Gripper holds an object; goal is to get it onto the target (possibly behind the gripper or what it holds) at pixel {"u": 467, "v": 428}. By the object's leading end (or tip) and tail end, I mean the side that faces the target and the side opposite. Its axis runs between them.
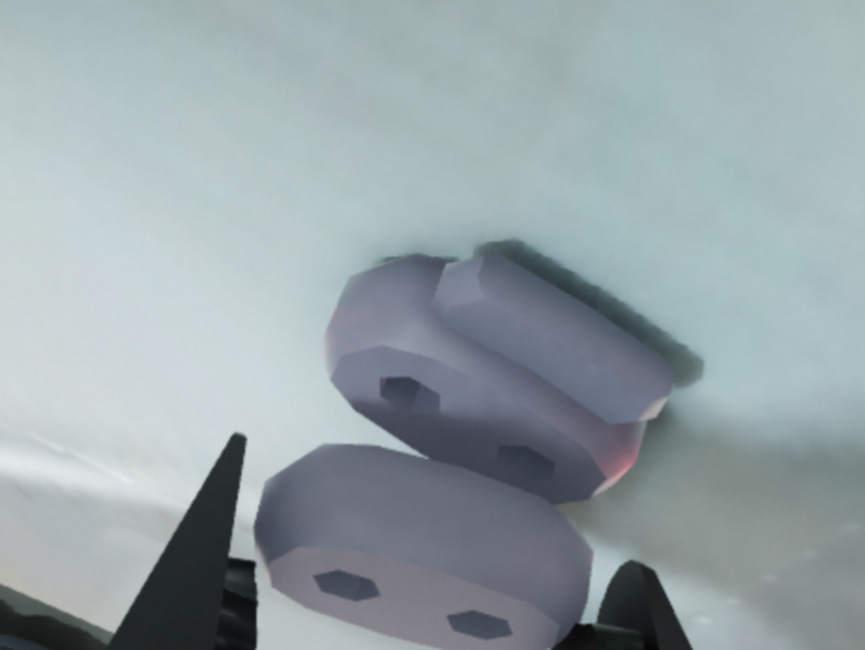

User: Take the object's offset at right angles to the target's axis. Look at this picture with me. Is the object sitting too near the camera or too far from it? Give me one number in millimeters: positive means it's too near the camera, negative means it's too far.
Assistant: -6.6 mm
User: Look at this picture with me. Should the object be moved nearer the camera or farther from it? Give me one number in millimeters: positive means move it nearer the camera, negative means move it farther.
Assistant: +6.6 mm
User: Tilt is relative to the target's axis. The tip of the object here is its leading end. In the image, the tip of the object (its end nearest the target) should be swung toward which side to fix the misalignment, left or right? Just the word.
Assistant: right
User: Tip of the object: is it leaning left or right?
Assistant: Left.
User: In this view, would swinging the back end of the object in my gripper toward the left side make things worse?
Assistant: No
